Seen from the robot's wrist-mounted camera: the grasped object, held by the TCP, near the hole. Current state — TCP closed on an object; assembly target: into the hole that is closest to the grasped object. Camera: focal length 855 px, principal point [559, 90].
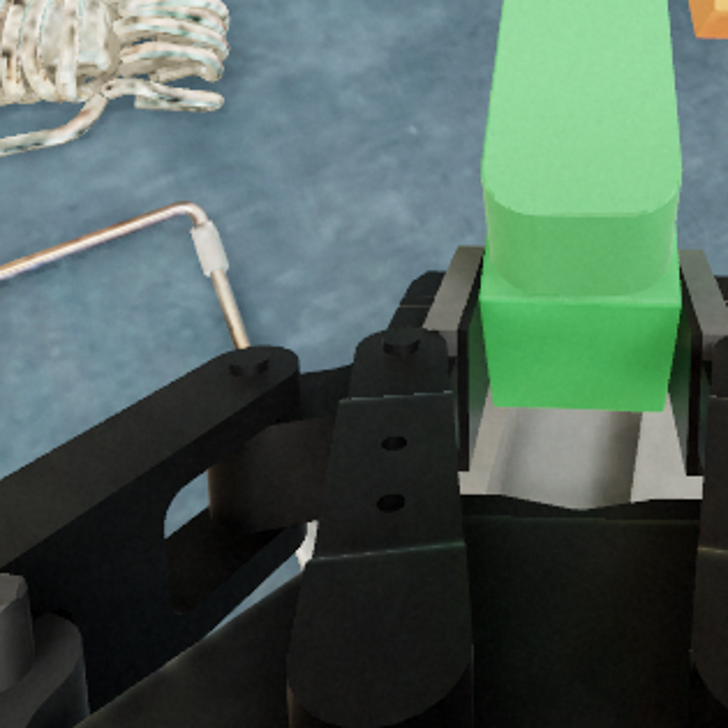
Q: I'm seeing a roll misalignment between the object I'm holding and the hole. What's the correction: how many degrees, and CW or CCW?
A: 9.2° CW

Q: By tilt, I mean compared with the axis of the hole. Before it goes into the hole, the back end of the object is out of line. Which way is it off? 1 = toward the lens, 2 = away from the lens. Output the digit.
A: 1

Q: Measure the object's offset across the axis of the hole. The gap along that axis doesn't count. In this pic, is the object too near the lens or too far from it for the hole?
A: Too near

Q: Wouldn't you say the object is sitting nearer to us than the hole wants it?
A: Yes

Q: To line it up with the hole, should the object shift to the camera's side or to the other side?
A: the other side
